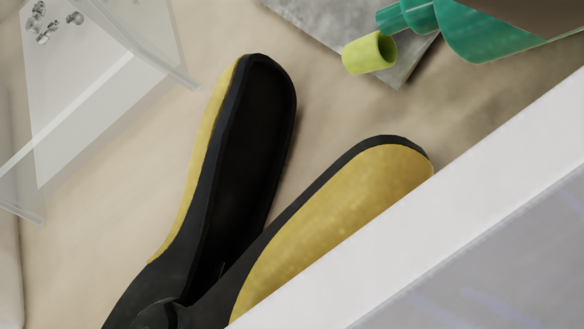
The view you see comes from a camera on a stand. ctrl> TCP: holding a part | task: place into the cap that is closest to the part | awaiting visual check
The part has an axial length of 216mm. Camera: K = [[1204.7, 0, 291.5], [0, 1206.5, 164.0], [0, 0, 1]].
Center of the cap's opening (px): [387, 47]
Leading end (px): [384, 22]
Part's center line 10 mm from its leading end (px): [410, 11]
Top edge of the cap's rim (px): [382, 32]
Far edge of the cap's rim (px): [395, 44]
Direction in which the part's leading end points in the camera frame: [-0.75, 0.26, 0.61]
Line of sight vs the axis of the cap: 57.0°
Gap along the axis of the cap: 2.3 mm
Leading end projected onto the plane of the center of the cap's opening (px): [378, 24]
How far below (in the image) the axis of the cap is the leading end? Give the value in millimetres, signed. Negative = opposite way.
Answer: -7.6
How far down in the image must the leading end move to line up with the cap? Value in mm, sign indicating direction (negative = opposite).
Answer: 7.6
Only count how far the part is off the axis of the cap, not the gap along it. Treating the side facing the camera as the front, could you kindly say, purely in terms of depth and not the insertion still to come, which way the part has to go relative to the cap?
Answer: Toward the back
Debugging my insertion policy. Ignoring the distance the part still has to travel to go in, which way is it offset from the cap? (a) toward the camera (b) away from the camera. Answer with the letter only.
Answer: a
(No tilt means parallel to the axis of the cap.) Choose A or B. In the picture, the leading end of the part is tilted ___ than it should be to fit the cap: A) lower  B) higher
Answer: A
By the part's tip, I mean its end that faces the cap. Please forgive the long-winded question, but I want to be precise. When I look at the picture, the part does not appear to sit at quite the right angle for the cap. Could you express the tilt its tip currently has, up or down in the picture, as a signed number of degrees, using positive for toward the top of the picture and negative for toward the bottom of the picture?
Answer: -3.1°
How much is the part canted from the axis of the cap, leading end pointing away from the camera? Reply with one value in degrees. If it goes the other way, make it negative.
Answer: -1.7
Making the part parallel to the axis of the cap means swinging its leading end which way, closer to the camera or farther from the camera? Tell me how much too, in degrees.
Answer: 1.7° farther
